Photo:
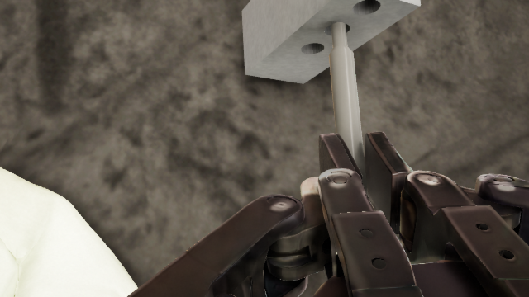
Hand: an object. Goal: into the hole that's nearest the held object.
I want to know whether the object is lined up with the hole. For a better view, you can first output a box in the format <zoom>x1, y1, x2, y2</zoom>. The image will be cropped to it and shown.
<zoom>270, 0, 390, 120</zoom>
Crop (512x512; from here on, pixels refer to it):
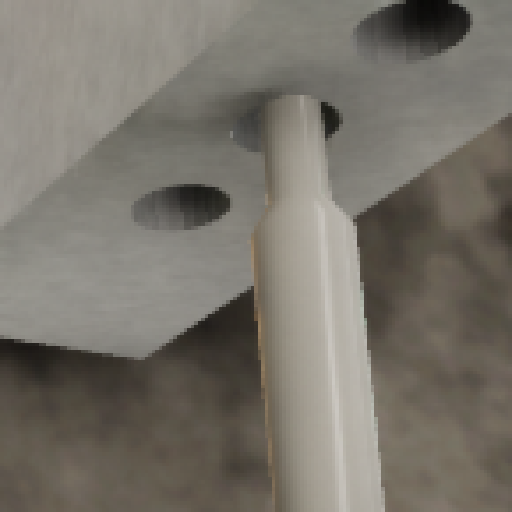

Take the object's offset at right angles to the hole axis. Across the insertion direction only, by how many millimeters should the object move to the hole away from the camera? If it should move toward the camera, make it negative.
+6 mm

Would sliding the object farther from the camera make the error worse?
No

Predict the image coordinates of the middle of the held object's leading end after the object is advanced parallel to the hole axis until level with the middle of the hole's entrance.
(288, 96)

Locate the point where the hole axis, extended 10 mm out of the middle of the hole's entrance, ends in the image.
(295, 217)

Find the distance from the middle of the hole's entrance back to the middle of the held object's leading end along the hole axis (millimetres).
2

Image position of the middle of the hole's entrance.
(285, 127)

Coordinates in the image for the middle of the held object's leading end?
(290, 110)

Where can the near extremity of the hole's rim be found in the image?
(282, 100)

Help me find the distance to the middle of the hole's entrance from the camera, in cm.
20.4 cm

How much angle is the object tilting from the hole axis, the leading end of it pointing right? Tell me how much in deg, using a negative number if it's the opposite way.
1

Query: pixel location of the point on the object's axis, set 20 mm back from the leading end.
(308, 300)

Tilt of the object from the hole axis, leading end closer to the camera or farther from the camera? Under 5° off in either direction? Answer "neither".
neither

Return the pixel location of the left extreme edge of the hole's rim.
(230, 135)

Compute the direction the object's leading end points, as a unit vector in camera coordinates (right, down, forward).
[-0.05, -0.97, 0.23]
